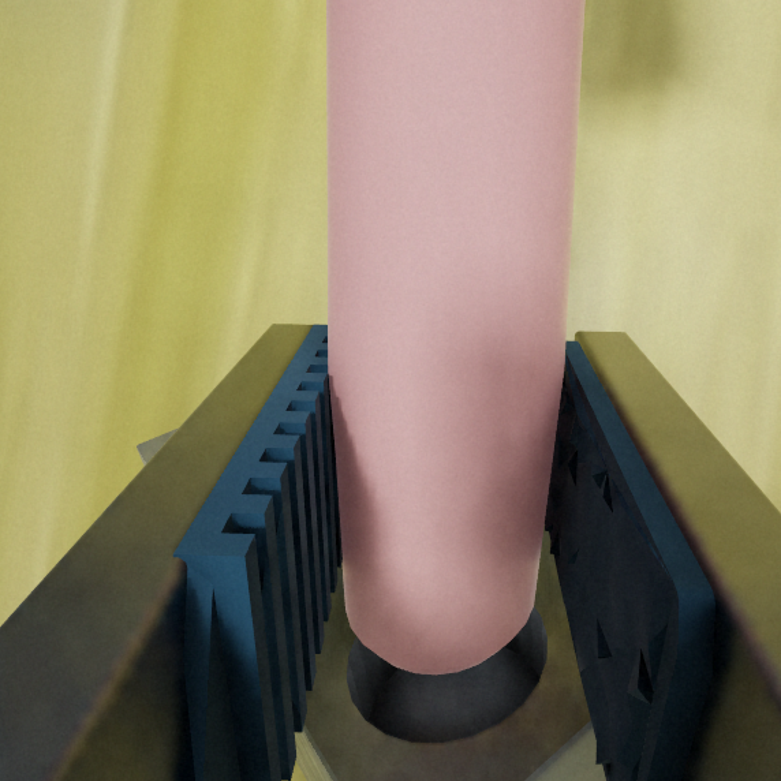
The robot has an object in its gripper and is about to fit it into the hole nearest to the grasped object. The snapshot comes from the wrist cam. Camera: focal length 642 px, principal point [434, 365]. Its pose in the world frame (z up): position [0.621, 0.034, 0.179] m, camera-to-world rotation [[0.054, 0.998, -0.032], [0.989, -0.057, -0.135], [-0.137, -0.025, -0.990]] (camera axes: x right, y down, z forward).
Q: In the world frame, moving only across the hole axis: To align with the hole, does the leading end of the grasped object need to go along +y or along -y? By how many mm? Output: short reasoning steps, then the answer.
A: Move right ≈ 0.0 mm, along [-0.10, 0.98, -0.18]
Move to the far side ≈ -1.8 mm, along [-0.49, -0.21, -0.85]
y: 0.0 × 0.98 + -1.8 × -0.21 = 0.4 mm
Final answer: +y, 0.4 mm

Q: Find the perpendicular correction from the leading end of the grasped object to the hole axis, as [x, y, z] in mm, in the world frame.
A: [0.9, 0.4, 1.6]

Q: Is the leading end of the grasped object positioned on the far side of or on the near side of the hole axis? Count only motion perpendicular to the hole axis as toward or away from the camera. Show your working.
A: Leading end at [440, 611], hole at [446, 647]
Gap along the axis ≈ 4.4 mm
Pushed straight in, it lands at [444, 635]
Its miss has a component of 12.2 px to the far side
Scale that way ≈ 6.64 px/mm
Offset = 12.2 / 6.64 = 1.8 mm
Final answer: Far side

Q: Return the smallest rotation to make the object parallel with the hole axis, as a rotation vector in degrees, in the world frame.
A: [3, 2, 6]

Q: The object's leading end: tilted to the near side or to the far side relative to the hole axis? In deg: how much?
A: 0 degrees

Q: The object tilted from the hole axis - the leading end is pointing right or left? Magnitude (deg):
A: Left, 7 degrees
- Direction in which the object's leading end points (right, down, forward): [0.00, 0.89, 0.45]
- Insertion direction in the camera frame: [0.11, 0.88, 0.47]
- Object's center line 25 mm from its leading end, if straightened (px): [414, 448]
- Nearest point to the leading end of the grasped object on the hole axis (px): [442, 623]
